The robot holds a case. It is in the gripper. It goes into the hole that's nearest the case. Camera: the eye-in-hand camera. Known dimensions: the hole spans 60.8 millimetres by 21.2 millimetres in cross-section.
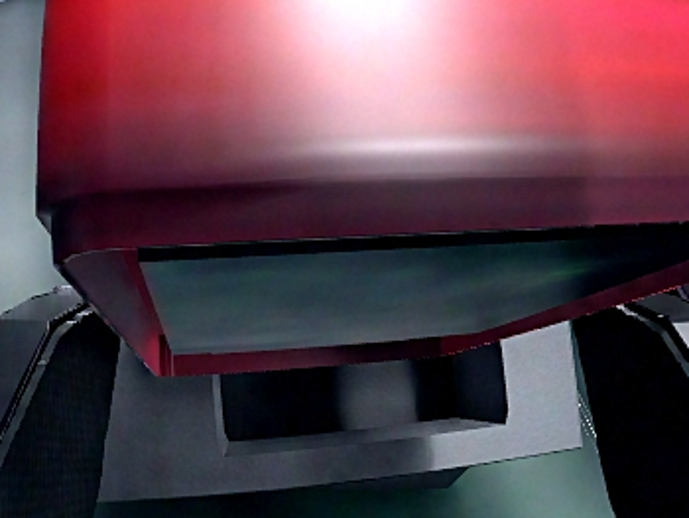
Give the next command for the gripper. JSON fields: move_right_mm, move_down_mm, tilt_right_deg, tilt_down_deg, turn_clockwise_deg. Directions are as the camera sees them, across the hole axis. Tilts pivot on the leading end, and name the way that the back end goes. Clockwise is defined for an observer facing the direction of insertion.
{"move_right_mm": 13.6, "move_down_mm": 14.2, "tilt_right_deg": -4, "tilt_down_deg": 3, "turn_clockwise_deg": -1}
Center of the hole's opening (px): (364, 391)
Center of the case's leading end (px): (298, 320)
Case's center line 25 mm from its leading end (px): (318, 301)
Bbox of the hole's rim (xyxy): [209, 325, 509, 457]
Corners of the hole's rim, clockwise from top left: (209, 352), (499, 325), (509, 424), (219, 457)
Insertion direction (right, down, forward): [-0.08, 0.18, 0.98]
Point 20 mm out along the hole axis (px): (381, 392)
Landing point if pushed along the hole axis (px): (297, 321)
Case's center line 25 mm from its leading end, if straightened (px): (308, 307)
